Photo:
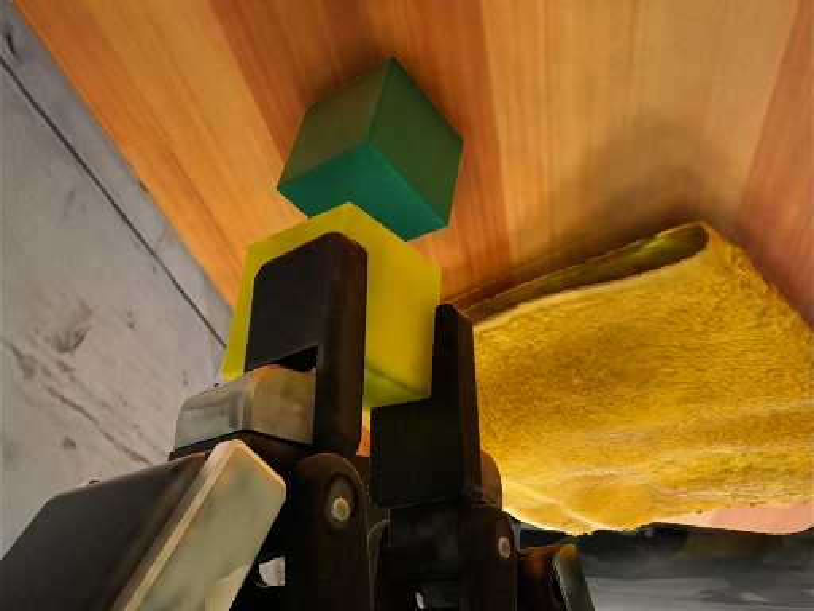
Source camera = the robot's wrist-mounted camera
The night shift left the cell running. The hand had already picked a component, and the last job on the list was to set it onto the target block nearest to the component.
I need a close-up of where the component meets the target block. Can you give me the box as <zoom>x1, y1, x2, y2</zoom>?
<zoom>130, 10, 520, 400</zoom>
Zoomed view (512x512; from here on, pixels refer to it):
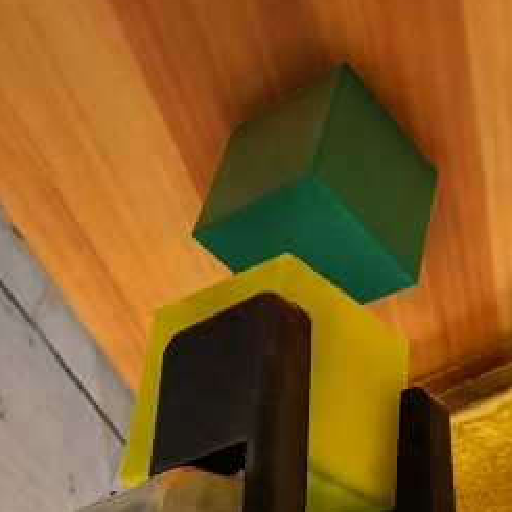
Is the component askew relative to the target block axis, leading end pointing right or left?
Left
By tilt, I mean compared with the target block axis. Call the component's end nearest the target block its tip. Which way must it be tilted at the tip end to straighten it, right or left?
right
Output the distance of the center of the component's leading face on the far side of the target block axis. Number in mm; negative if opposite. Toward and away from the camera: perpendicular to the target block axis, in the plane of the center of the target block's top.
-4.5
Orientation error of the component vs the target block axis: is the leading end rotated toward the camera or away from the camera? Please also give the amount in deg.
Toward, 5 degrees
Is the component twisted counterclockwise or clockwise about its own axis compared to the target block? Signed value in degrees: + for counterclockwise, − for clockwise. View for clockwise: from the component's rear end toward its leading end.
-1
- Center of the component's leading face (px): (283, 324)
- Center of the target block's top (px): (304, 261)
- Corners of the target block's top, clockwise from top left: (187, 236), (312, 173), (420, 286), (297, 331)
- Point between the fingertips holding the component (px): (326, 365)
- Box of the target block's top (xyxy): [187, 173, 420, 331]
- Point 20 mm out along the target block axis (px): (278, 352)
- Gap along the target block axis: 17.5 mm
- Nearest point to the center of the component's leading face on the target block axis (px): (281, 340)
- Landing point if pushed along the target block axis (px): (306, 244)
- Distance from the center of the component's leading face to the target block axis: 4.5 mm
